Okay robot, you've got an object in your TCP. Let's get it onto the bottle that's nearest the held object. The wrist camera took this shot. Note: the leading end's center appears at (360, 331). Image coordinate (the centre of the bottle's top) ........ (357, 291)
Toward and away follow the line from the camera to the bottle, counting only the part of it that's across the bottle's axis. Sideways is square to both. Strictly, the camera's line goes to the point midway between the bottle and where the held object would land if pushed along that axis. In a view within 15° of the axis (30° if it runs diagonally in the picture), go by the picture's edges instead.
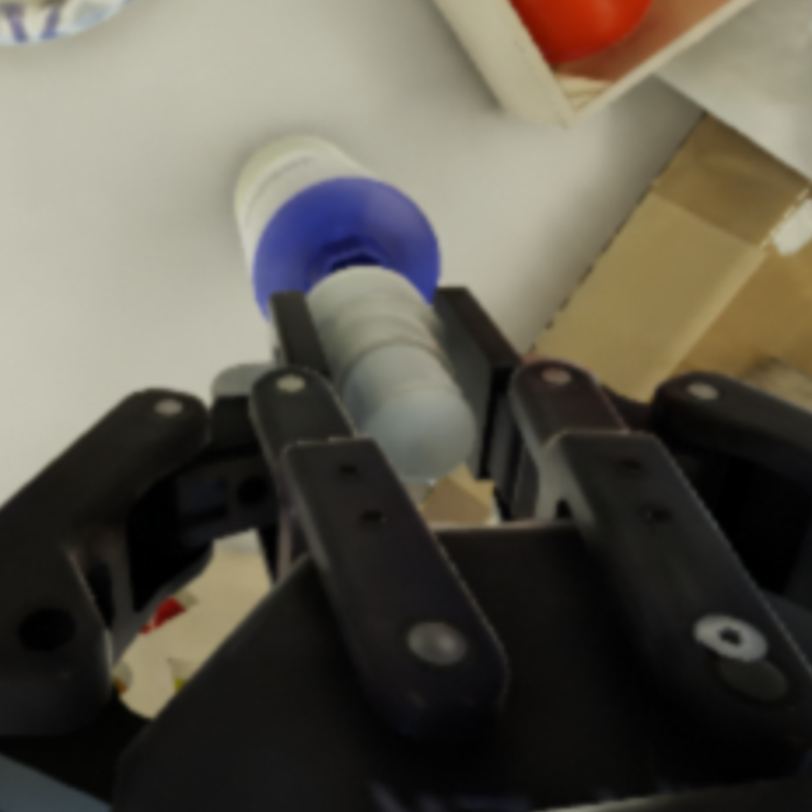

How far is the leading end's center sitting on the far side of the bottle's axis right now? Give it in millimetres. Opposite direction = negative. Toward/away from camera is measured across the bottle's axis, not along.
-6.1
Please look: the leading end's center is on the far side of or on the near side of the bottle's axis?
near side
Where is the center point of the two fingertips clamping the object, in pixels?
(363, 332)
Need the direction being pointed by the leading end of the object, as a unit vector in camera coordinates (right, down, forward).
[0.01, -0.36, 0.93]
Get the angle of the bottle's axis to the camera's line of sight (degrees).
19
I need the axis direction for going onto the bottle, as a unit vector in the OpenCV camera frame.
[0.01, -0.35, 0.94]
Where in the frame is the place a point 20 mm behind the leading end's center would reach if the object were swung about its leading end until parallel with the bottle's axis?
(379, 366)
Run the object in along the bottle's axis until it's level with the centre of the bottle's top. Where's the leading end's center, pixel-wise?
(331, 279)
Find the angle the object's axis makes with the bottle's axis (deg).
1
